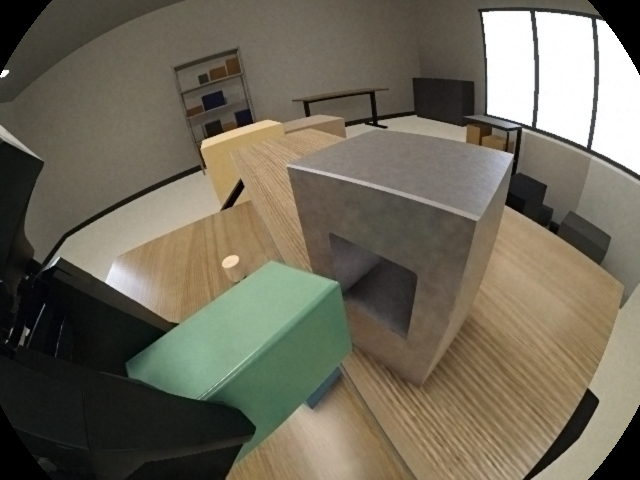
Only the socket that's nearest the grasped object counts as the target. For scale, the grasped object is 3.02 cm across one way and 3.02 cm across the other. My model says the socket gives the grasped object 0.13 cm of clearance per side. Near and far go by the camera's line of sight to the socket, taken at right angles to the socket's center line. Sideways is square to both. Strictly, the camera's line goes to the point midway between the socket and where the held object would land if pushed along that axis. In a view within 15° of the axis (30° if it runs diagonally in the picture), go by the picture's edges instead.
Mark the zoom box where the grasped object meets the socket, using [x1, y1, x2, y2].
[140, 100, 510, 470]
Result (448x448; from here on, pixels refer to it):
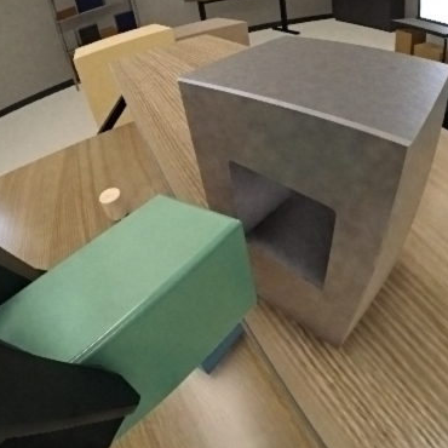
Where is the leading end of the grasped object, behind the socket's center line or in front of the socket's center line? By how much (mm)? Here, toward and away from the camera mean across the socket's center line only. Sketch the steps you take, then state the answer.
Leading end at (209, 246), socket at (278, 228)
Gap along the axis ≈ 14.3 mm
Pushed straight in, it lands at (244, 217)
Its miss has a component of 17.9 px away from the viewer
Scale that way ≈ 1.69 px/mm
Offset = 17.9 / 1.69 = 10.6 mm
So: Behind, 10.6 mm
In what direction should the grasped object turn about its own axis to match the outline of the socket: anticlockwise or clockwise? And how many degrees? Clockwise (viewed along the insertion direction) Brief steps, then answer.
Across its leading end, its midline runs from (174, 230) to (252, 264)
Matched to the socket, that would run from (173, 225) to (253, 270)
So it's rolled about 8° anticlockwise
So: Clockwise, 8 deg
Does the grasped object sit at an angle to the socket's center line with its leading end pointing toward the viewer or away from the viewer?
Away
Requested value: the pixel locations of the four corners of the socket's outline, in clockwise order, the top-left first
(227, 158), (336, 210), (322, 291), (241, 238)
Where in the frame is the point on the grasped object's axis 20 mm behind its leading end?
(157, 292)
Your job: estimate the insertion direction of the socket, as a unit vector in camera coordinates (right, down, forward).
[0.73, -0.50, 0.48]
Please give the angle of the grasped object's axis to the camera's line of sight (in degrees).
63 deg
